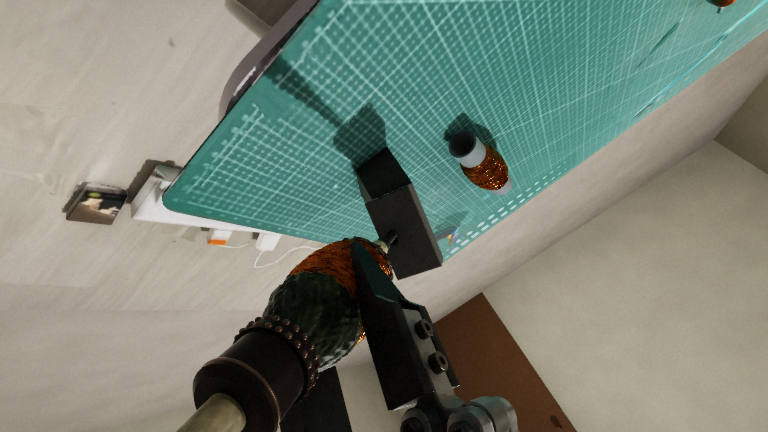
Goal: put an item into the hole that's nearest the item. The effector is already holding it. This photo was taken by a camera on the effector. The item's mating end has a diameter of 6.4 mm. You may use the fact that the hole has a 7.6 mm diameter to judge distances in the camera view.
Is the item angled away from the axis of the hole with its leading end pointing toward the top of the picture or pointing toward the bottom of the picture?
up
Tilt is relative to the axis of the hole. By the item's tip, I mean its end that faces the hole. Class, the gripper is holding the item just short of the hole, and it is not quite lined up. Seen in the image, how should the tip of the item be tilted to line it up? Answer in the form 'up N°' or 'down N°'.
down 3°
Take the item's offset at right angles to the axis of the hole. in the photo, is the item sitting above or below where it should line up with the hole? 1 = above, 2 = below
1
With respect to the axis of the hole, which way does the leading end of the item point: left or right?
right
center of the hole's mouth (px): (392, 240)
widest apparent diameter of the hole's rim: 11 px
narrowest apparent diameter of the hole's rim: 10 px
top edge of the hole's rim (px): (392, 234)
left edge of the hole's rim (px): (387, 239)
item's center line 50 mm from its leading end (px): (368, 260)
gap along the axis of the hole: 2 mm
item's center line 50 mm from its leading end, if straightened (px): (372, 256)
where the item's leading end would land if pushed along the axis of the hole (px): (393, 232)
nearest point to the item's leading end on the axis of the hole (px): (391, 240)
